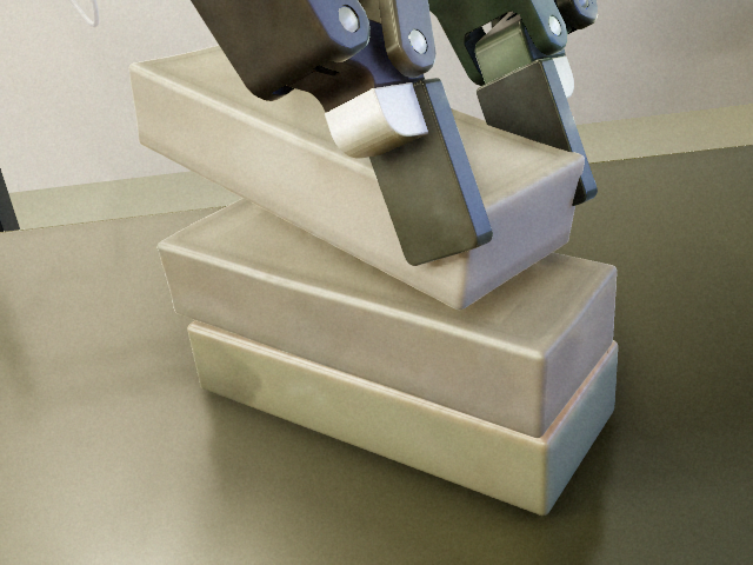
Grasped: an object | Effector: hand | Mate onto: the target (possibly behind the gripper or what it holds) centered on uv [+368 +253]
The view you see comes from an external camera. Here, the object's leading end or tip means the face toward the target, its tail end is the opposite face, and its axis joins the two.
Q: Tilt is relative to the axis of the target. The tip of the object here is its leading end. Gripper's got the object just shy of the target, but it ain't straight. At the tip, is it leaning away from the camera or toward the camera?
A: Away
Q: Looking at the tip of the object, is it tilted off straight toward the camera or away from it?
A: Away
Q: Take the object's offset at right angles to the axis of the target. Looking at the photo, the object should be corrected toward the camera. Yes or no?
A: Yes
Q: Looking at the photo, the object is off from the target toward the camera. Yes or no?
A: No
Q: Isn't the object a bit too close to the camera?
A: No
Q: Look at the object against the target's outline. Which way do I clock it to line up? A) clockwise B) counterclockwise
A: B
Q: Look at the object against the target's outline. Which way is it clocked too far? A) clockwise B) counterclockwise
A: A
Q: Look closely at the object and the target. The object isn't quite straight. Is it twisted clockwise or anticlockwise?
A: clockwise
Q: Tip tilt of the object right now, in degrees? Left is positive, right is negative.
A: +7.5°
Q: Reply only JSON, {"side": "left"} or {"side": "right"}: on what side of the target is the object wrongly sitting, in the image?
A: {"side": "left"}
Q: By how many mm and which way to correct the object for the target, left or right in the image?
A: 7 mm right
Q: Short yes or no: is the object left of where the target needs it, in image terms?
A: Yes
